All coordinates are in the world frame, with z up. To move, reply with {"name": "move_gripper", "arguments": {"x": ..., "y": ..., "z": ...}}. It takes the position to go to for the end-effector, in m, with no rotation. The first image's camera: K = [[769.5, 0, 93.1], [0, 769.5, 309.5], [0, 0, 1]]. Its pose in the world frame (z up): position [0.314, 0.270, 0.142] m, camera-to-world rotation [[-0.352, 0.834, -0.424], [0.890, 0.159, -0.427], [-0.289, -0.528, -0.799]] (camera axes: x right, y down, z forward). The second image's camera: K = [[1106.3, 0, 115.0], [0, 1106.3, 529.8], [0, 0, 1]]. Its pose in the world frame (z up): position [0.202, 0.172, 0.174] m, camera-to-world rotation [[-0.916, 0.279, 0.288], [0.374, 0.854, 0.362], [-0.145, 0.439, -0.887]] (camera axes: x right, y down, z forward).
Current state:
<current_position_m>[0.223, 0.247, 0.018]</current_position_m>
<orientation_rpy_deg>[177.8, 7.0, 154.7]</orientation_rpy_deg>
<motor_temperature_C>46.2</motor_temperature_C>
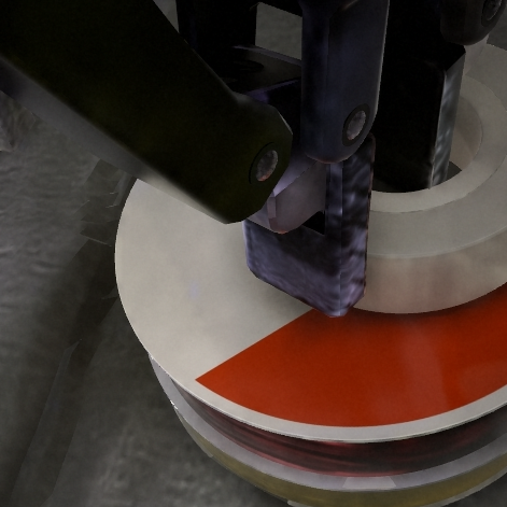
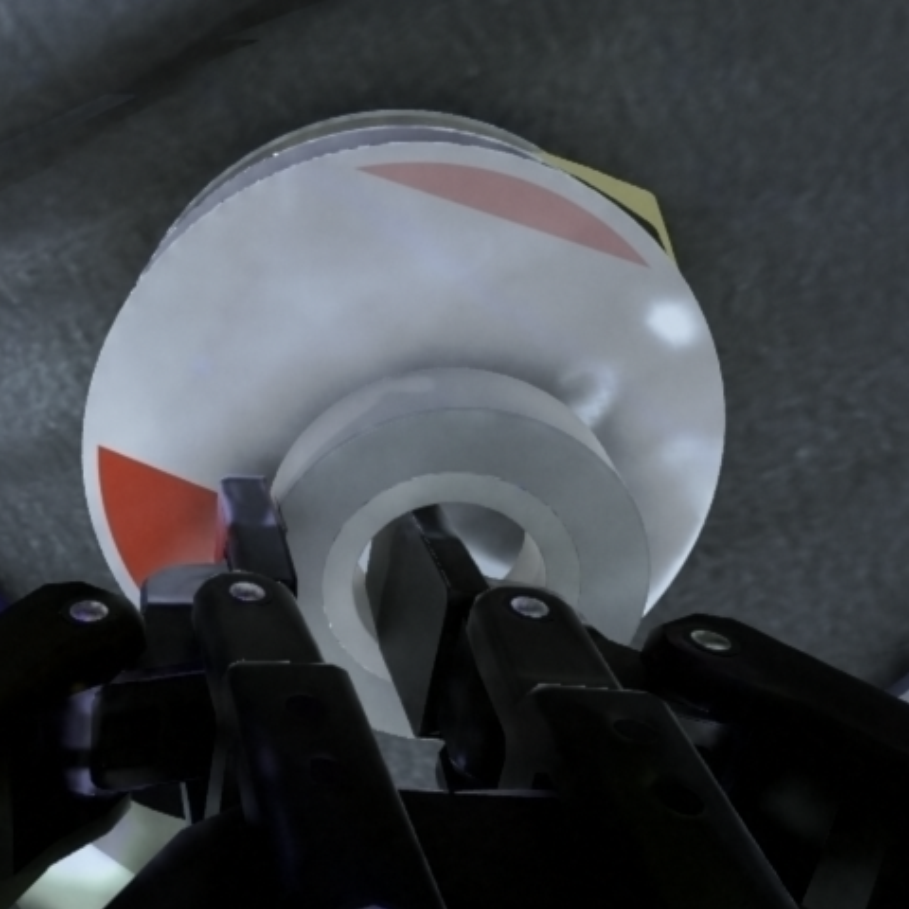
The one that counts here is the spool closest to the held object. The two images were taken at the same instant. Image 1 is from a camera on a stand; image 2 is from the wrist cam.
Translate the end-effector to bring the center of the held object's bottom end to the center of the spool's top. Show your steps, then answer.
Now at [0.223, 0.247, 0.018]
Move by [0.005, -0.011, -0.003]
x: 0.223 + 0.005 = 0.228
y: 0.247 - 0.011 = 0.236
z: 0.018 - 0.003 = 0.015
Final answer: {"name": "move_gripper", "arguments": {"x": 0.228, "y": 0.236, "z": 0.015}}
